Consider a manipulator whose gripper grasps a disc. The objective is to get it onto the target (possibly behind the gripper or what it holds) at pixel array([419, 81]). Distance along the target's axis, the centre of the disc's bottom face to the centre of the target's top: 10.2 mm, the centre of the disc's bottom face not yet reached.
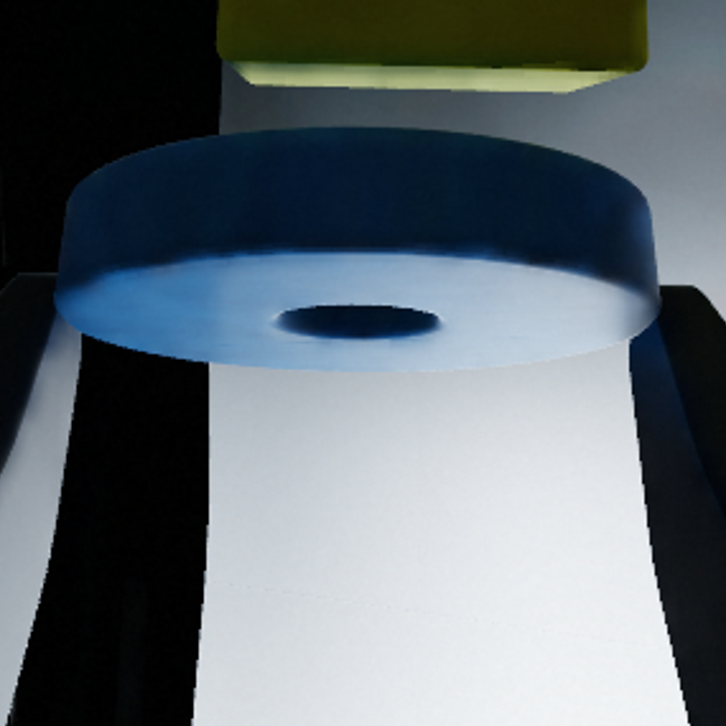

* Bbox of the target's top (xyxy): [212, 61, 656, 96]
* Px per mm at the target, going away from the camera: 0.9
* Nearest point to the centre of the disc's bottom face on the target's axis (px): (418, 217)
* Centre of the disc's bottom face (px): (359, 216)
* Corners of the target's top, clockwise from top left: (212, 61), (656, 71), (573, 96), (238, 89)
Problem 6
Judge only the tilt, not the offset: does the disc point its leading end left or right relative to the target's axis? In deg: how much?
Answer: Left, 0.9°
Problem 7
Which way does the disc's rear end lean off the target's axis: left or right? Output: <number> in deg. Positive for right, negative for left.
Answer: +0.9
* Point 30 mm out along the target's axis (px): (415, 508)
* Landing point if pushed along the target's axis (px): (361, 80)
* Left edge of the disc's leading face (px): (73, 214)
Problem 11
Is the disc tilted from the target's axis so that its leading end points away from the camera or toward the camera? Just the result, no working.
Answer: Away
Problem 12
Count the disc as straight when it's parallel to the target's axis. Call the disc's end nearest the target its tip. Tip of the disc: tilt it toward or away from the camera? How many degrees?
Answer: Toward, 16.2°
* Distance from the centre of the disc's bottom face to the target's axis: 4.5 mm
